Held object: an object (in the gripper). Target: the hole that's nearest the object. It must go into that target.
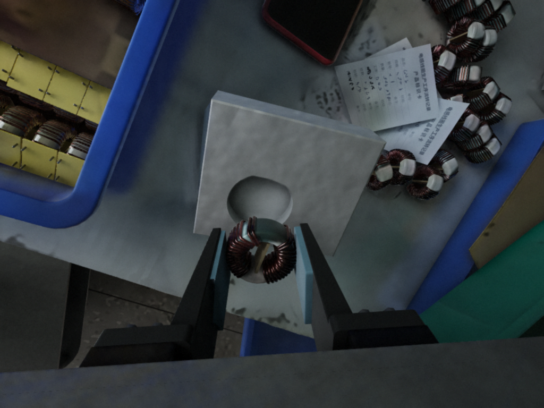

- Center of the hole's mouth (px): [260, 204]
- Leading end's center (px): [261, 240]
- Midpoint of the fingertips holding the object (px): [261, 250]
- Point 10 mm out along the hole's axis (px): [260, 213]
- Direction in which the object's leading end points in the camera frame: [-0.05, -0.52, 0.85]
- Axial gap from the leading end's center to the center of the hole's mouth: 29.1 mm
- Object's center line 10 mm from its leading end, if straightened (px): [261, 252]
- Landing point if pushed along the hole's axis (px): [260, 212]
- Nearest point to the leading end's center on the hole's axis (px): [260, 232]

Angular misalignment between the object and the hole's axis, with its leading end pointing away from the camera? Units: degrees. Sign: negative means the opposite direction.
-1

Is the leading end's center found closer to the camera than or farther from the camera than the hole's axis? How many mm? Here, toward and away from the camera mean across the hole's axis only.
5.4 mm farther

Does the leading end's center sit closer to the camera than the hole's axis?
No
